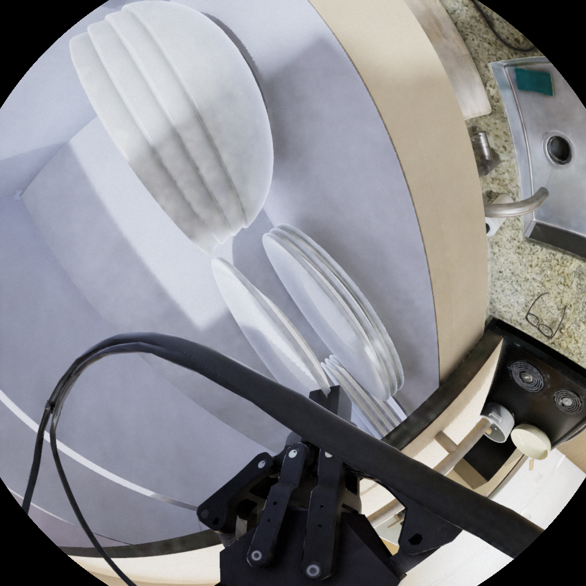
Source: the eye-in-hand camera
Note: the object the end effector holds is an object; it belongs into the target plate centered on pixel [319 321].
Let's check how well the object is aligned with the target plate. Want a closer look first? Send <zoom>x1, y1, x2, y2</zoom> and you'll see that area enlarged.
<zoom>190, 170, 510, 490</zoom>
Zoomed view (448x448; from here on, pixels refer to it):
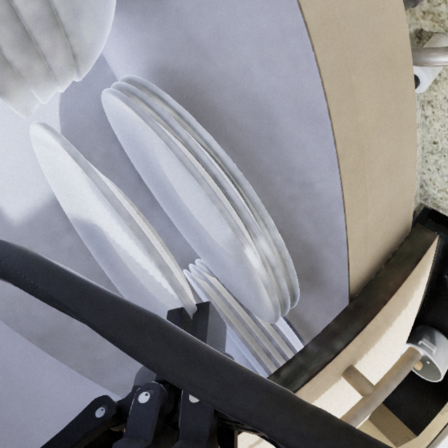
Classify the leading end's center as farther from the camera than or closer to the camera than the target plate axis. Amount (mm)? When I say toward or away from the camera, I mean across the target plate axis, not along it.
Unclear from this view: somewhere between 31.0 mm closer and 6.0 mm closer. A closer look or another angle would help.
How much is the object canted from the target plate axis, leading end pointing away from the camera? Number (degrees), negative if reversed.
14.0
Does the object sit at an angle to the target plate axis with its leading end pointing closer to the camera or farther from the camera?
farther
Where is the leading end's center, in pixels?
[135, 244]
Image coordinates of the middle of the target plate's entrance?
[181, 212]
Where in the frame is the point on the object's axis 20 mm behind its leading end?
[113, 260]
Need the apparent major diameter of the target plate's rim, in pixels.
273 px
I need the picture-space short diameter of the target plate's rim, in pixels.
41 px
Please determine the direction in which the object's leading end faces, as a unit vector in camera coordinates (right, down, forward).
[0.78, -0.52, 0.34]
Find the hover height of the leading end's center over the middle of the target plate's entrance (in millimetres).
42.7 mm
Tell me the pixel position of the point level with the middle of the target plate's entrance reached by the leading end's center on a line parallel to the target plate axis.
[183, 210]
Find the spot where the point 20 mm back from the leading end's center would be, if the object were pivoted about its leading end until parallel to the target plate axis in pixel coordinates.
[113, 260]
